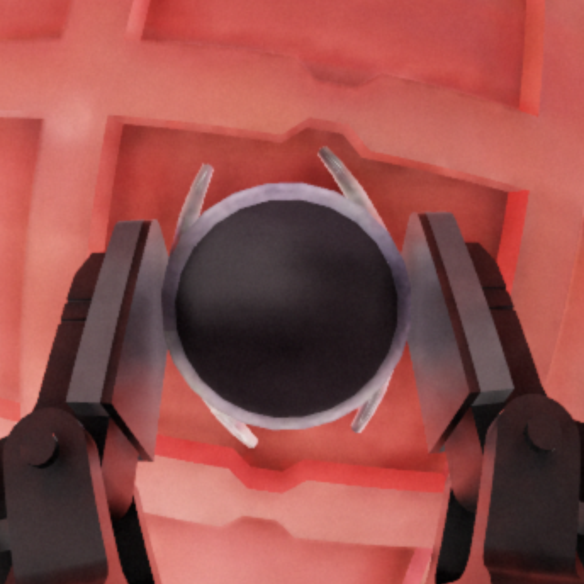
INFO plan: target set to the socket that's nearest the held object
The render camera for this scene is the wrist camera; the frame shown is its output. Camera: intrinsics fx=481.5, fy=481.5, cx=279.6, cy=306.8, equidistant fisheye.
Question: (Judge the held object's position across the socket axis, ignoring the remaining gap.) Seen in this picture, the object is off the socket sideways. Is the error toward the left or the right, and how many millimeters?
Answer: Toward the left, 2.0 mm
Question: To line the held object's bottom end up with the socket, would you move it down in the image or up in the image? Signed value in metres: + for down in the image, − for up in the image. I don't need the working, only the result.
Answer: 0.0037
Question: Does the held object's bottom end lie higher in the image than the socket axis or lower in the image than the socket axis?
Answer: higher
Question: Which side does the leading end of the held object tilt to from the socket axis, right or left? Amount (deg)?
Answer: left, 1°
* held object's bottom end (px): (285, 302)
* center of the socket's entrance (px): (295, 319)
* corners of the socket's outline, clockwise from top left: (110, 93), (533, 170), (449, 508), (75, 452)
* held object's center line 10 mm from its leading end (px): (287, 313)
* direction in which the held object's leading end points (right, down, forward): [-0.01, -0.19, 0.98]
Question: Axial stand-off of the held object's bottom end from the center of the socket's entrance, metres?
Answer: Hard to tell from nearly end-on: probably 0.0000 to 0.0050 m. A side view would settle it.
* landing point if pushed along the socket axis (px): (285, 301)
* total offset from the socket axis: 0.0042 m
